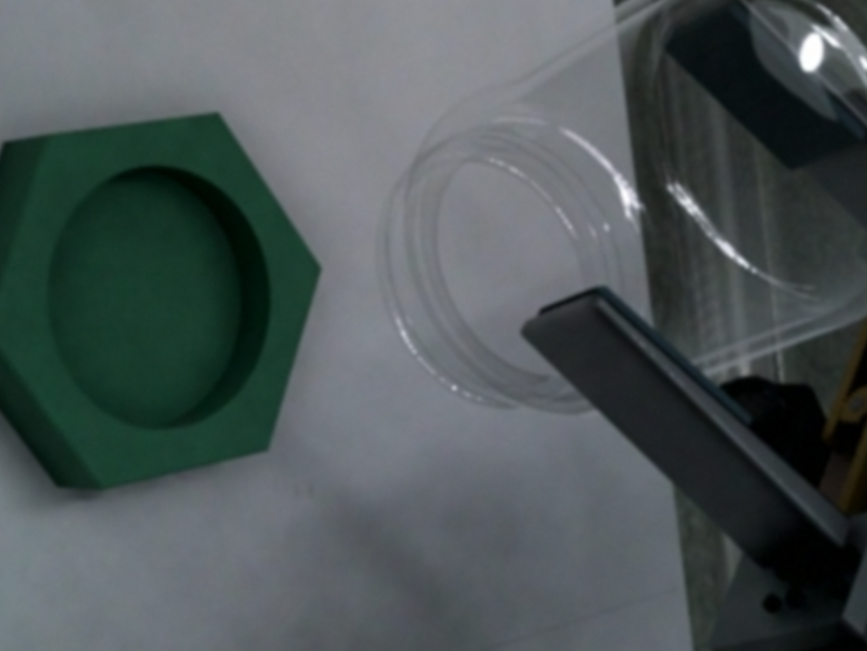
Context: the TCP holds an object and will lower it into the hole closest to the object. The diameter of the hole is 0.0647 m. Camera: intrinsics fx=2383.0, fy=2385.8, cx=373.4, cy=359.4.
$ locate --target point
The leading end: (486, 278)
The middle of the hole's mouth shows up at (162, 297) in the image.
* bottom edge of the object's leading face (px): (513, 410)
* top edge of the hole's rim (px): (154, 165)
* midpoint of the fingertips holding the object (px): (633, 156)
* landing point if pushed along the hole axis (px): (266, 290)
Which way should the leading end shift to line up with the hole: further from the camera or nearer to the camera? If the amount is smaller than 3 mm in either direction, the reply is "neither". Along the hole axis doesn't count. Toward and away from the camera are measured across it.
nearer
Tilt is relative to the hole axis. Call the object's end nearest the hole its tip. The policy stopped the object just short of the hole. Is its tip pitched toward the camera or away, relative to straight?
Its tip is pitched away from the camera.
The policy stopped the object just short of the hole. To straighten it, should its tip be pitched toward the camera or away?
Its tip should be pitched toward the camera.
